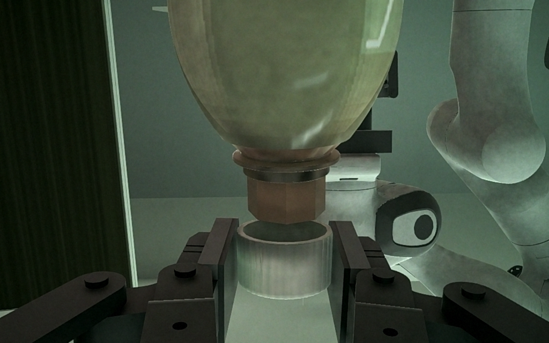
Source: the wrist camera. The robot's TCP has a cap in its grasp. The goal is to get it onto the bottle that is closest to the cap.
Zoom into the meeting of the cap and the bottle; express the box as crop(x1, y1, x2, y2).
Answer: crop(200, 150, 370, 320)
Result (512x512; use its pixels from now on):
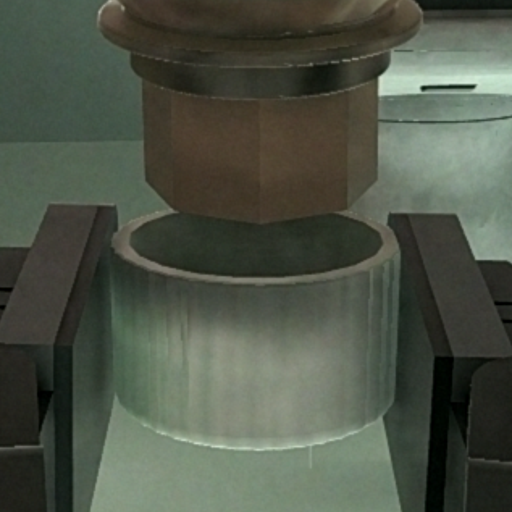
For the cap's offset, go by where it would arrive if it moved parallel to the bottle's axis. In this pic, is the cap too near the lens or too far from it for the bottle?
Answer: Too near
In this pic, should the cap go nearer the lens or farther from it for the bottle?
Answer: Farther
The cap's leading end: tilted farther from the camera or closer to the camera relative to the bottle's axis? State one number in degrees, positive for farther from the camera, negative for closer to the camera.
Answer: 6
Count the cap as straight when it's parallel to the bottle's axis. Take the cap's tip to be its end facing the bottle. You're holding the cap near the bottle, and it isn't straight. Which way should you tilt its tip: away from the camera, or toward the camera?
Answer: toward
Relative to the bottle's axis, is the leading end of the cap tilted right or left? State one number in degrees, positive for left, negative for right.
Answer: -1
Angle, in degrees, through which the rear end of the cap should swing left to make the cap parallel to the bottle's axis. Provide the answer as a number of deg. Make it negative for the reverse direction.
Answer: -1
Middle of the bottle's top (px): (261, 180)
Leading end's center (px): (255, 238)
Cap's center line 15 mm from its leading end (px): (255, 383)
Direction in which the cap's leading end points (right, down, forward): [0.00, -0.99, -0.17]
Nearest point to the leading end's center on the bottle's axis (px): (261, 212)
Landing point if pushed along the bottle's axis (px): (255, 204)
